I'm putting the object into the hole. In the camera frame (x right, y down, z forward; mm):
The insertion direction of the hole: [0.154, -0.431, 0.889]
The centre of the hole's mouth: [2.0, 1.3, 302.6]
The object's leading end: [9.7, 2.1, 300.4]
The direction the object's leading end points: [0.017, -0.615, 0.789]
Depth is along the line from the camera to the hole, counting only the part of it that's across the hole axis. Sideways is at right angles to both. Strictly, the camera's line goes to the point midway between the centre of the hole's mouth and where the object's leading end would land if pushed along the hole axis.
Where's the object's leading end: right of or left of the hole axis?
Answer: right

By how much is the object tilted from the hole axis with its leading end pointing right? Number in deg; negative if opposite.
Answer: -10.6

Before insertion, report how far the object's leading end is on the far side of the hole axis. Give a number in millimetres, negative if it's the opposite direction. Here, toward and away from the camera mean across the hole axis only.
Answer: -2.3

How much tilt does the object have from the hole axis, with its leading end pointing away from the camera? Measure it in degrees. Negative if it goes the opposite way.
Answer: -9.8
